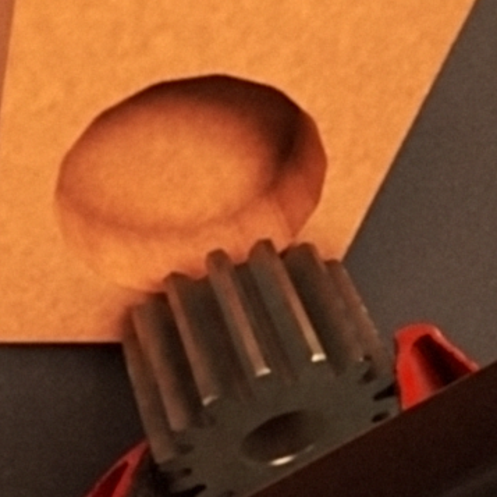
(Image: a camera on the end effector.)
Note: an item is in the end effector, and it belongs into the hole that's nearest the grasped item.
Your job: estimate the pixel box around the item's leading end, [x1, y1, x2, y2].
[121, 237, 348, 392]
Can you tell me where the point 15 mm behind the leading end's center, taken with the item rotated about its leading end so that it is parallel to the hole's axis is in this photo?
(261, 387)
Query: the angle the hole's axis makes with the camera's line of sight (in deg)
42
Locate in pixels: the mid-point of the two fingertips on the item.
(276, 390)
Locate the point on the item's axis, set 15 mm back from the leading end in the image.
(264, 388)
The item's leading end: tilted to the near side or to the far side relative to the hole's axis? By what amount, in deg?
3° to the near side
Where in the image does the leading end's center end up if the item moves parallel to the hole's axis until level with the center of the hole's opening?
(235, 310)
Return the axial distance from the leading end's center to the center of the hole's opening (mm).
2.6
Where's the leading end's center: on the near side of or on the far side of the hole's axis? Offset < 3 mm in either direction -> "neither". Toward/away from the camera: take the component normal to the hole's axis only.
far side
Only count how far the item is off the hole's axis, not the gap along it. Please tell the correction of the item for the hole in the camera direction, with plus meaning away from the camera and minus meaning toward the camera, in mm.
-29.8 mm
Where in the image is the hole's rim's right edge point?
(326, 151)
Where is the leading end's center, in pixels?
(238, 321)
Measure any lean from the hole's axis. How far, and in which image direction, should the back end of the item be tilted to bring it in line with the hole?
2° to the left
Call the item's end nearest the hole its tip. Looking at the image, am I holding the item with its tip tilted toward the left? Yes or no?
Yes
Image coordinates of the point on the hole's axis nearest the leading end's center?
(198, 206)
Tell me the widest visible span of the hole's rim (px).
278
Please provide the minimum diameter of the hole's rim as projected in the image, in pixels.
209
